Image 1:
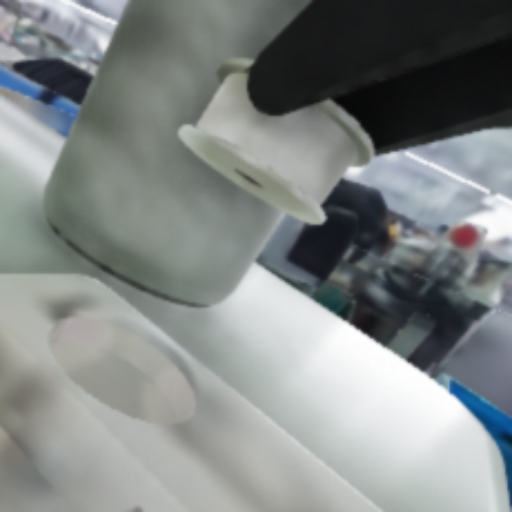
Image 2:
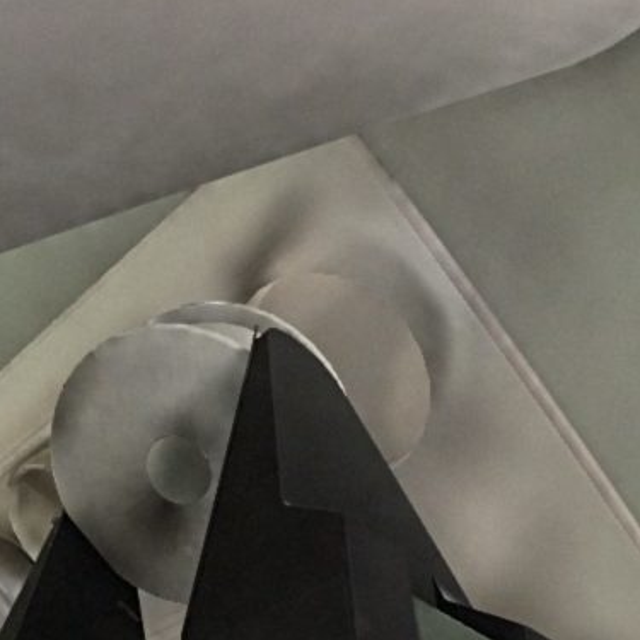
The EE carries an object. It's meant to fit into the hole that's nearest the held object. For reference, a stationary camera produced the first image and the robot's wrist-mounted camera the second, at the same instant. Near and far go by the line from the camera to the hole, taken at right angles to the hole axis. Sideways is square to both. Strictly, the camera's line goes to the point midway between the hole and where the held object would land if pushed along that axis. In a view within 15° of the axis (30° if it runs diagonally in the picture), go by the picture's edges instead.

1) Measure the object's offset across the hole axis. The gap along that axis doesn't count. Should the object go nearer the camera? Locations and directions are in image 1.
Yes

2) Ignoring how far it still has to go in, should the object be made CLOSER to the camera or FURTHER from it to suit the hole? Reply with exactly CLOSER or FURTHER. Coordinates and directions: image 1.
CLOSER
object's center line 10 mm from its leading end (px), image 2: [180, 469]

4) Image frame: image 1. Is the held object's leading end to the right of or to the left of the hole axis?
right

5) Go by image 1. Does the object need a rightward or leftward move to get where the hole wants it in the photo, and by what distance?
Leftward, 1.4 mm

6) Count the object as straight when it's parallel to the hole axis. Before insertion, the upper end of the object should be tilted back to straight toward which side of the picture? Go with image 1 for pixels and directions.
Left

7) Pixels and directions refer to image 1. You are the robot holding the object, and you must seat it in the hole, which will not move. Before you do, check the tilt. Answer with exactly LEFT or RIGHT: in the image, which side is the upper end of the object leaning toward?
RIGHT
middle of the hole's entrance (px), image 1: [123, 365]
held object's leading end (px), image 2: [226, 434]
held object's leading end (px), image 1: [247, 179]
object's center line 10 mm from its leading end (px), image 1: [291, 117]
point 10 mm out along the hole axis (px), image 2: [287, 411]
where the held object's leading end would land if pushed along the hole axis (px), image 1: [142, 349]
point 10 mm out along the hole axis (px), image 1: [152, 316]

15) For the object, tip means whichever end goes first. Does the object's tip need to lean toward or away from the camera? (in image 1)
It needs to lean away from the camera.
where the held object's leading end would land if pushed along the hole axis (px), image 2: [368, 325]
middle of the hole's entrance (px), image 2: [325, 381]
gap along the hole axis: 33.0 mm
